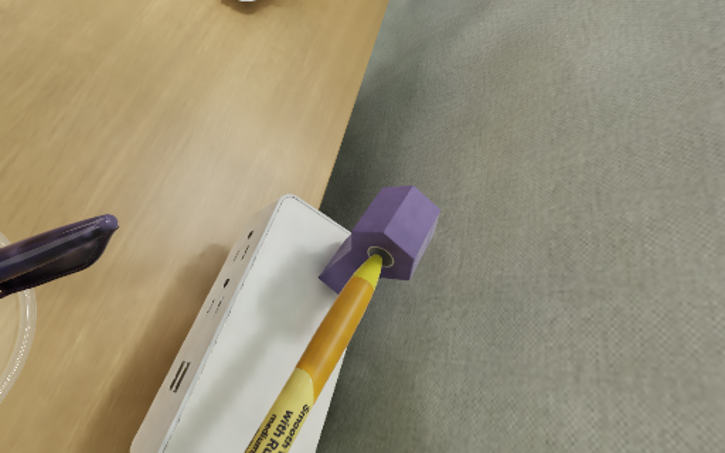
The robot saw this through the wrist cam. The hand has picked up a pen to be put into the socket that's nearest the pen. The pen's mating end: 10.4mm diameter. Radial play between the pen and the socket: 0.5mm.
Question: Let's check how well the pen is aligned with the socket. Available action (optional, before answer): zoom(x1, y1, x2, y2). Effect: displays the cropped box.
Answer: zoom(300, 210, 450, 360)
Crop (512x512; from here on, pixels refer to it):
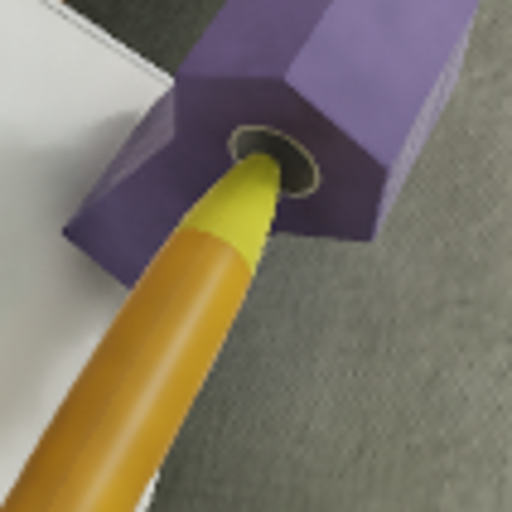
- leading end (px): (264, 163)
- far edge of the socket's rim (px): (261, 182)
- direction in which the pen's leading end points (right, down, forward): [0.42, -0.65, 0.63]

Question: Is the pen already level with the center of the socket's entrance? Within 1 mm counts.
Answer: yes
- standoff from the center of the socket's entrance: 0.9 mm
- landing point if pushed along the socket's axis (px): (267, 158)

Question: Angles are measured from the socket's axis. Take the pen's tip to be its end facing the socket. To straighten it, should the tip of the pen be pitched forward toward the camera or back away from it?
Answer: The tip should be pitched forward toward the camera.

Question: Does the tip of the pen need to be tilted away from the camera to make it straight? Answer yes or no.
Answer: no

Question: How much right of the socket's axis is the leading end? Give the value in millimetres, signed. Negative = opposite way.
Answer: -0.8
